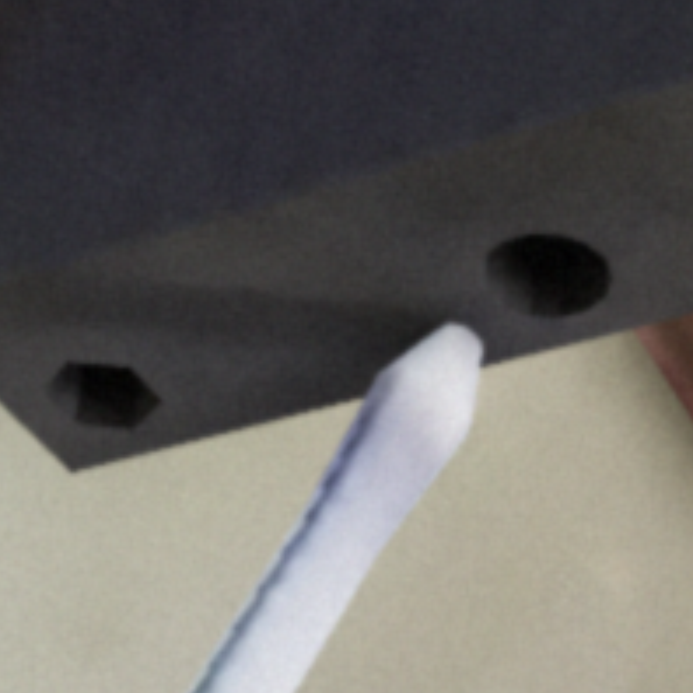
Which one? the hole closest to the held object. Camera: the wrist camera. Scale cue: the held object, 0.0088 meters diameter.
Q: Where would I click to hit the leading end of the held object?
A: (460, 341)

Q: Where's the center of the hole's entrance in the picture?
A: (545, 276)

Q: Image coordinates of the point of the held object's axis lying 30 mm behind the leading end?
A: (300, 597)

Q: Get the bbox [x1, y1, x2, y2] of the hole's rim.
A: [478, 234, 611, 317]

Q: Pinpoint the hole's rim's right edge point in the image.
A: (612, 281)

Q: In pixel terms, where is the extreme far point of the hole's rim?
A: (541, 317)

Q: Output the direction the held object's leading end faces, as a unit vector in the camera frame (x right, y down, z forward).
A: [0.45, -0.67, 0.59]

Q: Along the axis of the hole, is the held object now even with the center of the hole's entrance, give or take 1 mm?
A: Yes

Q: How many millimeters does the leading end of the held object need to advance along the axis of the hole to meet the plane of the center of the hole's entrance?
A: 0.7 mm

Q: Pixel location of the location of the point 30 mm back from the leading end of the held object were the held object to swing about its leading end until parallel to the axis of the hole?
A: (436, 649)

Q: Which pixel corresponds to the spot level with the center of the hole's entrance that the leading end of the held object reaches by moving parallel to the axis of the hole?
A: (461, 334)

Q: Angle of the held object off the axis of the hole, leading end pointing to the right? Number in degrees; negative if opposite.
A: 21

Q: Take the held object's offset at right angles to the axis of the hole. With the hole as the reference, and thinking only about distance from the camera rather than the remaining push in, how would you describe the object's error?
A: Further from the camera than the target

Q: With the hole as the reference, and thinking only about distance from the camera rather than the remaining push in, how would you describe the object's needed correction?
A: Closer to the camera

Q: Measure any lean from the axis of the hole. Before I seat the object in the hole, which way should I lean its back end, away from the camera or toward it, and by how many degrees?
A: Away from the camera, by 6 degrees.

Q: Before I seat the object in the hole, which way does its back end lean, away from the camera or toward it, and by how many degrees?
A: Toward the camera, by 6 degrees.
